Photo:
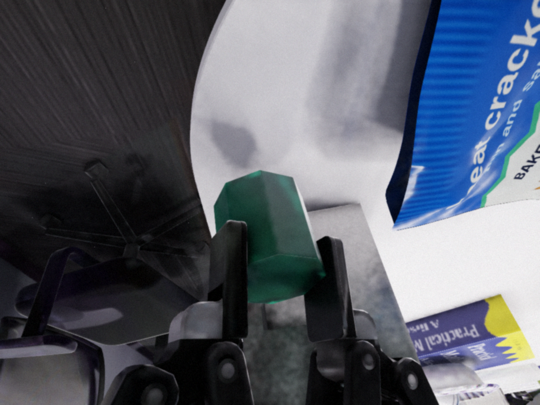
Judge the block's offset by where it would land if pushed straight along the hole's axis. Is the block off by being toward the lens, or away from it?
Toward the lens, 1.4 mm.
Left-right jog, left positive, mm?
-5.0 mm
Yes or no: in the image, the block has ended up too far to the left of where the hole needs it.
Yes
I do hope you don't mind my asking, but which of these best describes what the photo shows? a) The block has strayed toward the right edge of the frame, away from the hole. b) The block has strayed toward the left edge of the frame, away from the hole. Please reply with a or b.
b
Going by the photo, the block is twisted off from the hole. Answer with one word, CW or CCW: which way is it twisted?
CCW
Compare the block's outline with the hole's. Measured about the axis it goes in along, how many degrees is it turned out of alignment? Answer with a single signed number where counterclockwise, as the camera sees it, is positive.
+3 degrees
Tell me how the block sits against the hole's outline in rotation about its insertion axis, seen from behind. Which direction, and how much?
Counterclockwise, 3 degrees
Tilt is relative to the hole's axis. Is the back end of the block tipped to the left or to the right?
left
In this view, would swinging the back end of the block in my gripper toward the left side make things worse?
Yes
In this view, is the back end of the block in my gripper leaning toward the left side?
Yes
